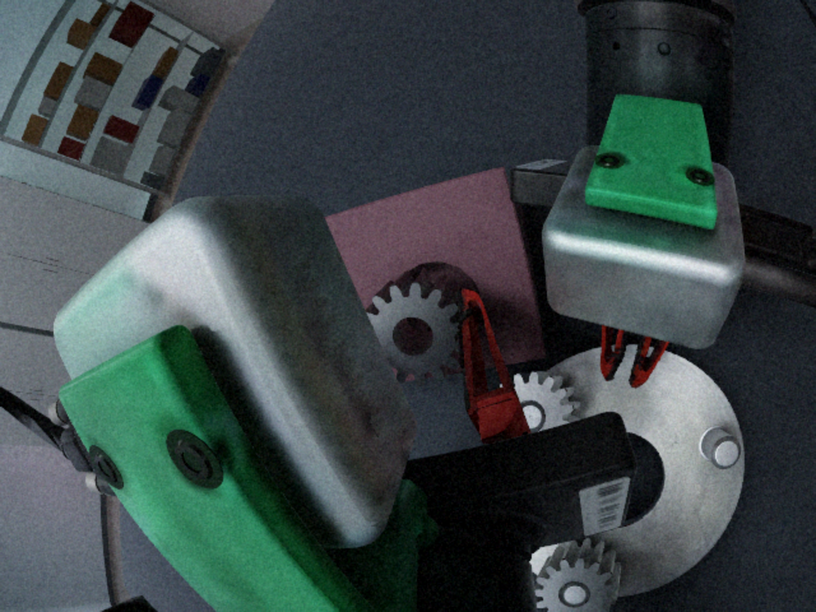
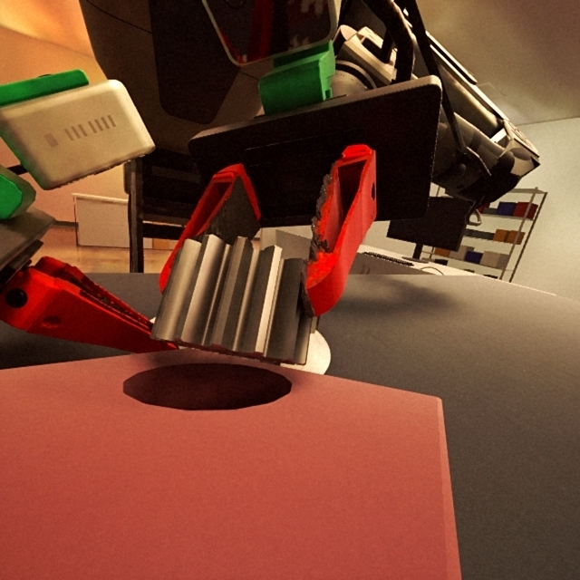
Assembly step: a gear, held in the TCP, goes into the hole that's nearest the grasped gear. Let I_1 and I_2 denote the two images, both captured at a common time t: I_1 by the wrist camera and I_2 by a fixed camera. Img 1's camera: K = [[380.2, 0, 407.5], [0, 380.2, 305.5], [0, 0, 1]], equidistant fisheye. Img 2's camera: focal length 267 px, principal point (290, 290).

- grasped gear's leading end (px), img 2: (231, 353)
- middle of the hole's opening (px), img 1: (435, 309)
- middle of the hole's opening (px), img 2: (214, 380)
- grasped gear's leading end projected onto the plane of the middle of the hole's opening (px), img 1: (427, 314)
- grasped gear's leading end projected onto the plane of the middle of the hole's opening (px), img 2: (228, 382)
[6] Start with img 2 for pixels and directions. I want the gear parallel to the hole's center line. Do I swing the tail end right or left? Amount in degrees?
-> left, 8 deg
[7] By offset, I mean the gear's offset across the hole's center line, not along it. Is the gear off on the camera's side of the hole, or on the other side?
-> the camera's side
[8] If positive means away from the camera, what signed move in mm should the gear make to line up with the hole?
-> +2 mm
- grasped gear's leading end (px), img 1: (423, 315)
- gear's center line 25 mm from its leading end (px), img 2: (249, 270)
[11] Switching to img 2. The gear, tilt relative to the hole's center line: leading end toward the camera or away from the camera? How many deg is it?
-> toward, 12 deg
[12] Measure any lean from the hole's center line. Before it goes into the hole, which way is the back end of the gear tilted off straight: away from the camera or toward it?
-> The back end is tilted 12° away from the camera.
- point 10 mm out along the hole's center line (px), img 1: (430, 311)
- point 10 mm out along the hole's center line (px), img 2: (217, 343)
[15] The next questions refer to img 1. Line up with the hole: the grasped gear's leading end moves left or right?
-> right
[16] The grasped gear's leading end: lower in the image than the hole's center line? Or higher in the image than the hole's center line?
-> lower
